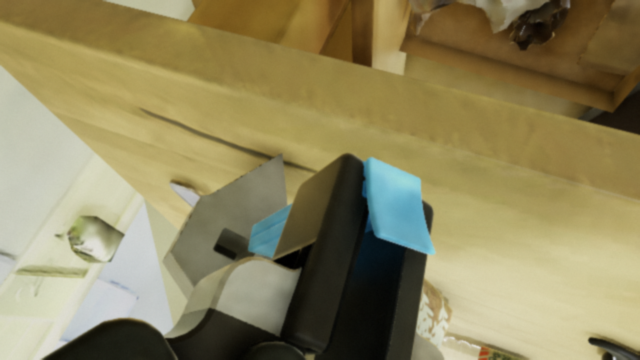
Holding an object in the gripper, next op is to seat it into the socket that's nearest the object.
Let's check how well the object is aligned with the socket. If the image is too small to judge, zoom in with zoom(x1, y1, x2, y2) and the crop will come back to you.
zoom(180, 190, 300, 310)
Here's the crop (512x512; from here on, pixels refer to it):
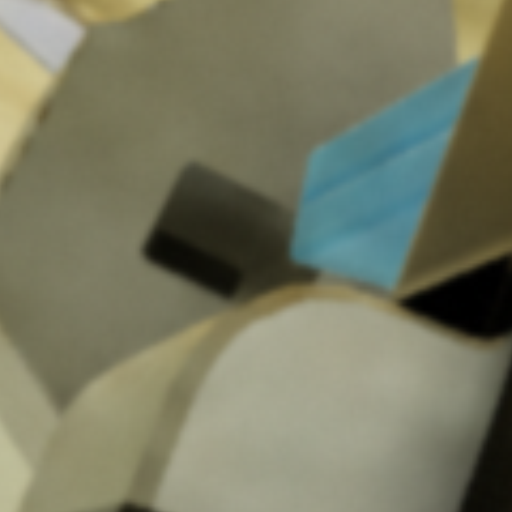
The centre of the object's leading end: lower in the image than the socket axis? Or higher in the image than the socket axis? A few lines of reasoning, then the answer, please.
Leading end at (382, 230), socket at (240, 244)
Gap along the axis ≈ 24.6 mm
Pushed straight in, it lands at (295, 264)
Its miss has a component of 17.7 px toward the bottom of the picture
Scale that way ≈ 12.45 px/mm
Offset = 17.7 / 12.45 = 1.4 mm
=> Lower
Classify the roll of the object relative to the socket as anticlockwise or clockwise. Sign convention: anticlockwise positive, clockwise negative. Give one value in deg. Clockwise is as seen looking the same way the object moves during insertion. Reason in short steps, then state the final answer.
Across its leading end, its midline runs from (372, 286) to (392, 174)
Matched to the socket, that would run from (360, 282) to (402, 179)
So it's rolled about 12° anticlockwise
=> 12
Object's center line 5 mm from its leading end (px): (414, 215)
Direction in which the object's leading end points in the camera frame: [-0.52, 0.32, 0.79]
